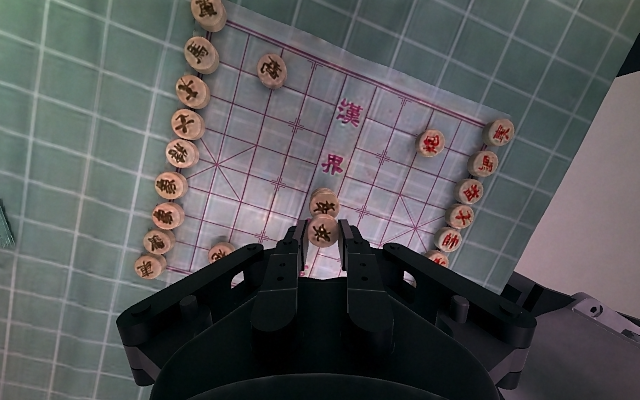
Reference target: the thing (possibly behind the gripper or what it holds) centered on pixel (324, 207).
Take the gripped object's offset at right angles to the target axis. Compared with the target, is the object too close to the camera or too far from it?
Too far

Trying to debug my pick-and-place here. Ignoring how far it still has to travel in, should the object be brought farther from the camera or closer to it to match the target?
Closer

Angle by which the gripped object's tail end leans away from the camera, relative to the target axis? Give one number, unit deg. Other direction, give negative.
+3.0
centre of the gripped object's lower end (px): (323, 228)
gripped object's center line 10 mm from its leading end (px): (323, 233)
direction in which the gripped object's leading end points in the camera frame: [0.01, -0.24, 0.97]
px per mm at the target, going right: 1.2

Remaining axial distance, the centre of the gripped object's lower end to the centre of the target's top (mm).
Unclear when looking along the axis: roughly 0 to 8 mm. A side view would settle it.
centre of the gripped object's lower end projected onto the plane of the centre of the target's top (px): (322, 226)
